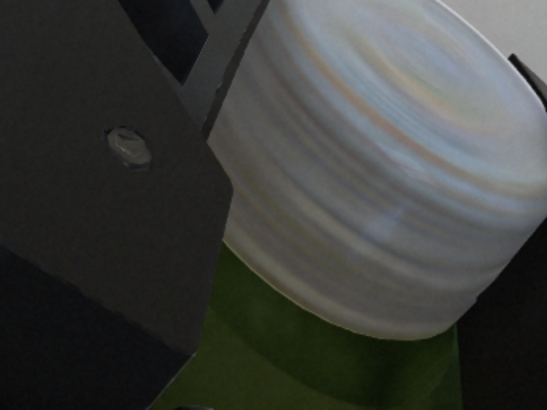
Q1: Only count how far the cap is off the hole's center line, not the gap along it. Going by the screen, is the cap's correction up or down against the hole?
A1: The correction is down on the screen.

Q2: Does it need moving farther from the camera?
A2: No.

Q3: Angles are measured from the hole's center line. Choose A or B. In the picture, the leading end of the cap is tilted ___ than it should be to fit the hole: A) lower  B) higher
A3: A

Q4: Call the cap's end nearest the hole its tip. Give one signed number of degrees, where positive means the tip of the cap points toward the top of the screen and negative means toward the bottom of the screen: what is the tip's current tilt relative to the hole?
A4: -5
